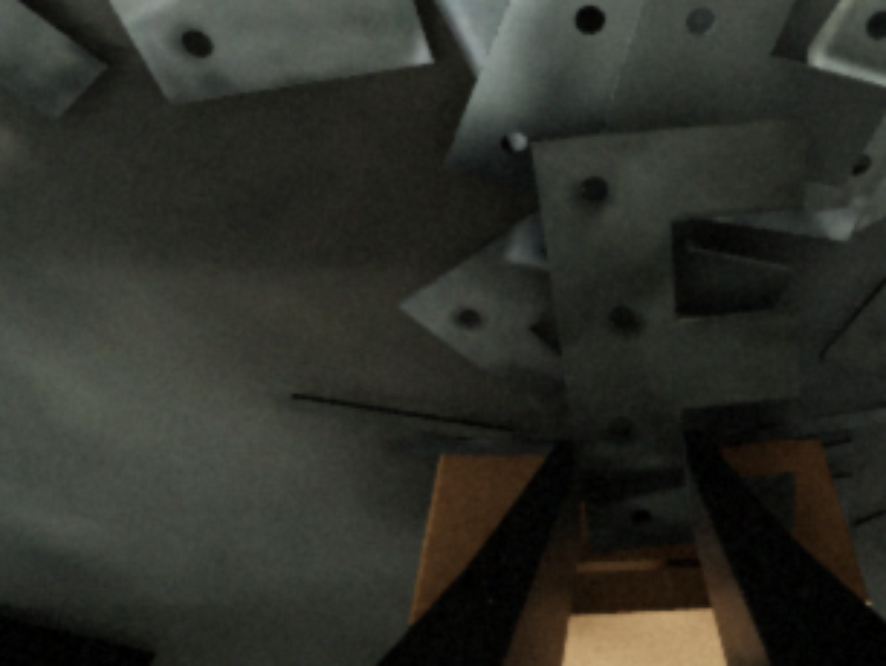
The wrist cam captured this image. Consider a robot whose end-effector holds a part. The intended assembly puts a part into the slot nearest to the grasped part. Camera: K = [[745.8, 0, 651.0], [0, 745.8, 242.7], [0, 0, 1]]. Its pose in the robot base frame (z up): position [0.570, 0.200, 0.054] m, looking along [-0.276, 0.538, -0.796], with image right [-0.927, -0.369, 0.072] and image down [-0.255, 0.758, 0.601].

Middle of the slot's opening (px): [678, 563]
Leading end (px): [692, 540]
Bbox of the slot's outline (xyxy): [575, 554, 780, 572]
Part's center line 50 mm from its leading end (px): [682, 369]
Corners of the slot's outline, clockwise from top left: [575, 563], [778, 554], [780, 563], [575, 572]
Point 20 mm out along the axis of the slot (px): [684, 515]
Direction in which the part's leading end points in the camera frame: [0.07, 0.89, 0.45]
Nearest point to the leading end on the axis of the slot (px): [680, 548]
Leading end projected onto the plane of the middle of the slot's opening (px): [690, 555]
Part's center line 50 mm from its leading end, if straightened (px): [710, 398]
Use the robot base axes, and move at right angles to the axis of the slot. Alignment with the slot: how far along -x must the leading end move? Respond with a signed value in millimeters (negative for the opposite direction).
-3.0
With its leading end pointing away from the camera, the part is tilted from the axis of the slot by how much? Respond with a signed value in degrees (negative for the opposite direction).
-9
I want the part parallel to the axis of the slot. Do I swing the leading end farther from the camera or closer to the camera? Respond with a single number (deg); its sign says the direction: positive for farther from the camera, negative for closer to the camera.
+9
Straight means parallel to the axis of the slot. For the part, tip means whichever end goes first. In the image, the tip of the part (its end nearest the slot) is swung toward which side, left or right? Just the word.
right
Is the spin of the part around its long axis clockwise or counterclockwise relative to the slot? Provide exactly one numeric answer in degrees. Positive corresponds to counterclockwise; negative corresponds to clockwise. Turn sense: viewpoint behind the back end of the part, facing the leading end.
+1
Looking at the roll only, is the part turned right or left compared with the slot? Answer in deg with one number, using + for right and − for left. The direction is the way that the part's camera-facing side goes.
+1
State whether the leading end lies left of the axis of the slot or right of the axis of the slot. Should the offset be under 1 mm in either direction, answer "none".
Right
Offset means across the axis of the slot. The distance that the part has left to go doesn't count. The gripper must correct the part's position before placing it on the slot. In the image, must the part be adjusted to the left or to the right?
To the left
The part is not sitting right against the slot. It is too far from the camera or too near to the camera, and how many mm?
Too far from the camera, by 2.6 mm.
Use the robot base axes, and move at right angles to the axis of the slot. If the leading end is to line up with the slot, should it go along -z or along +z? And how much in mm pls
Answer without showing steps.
+z, 2.0 mm
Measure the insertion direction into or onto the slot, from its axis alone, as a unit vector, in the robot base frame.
[-0.33, 0.94, 0.00]
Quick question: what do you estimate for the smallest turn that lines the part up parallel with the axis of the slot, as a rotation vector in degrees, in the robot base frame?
[-10, -3, -5]
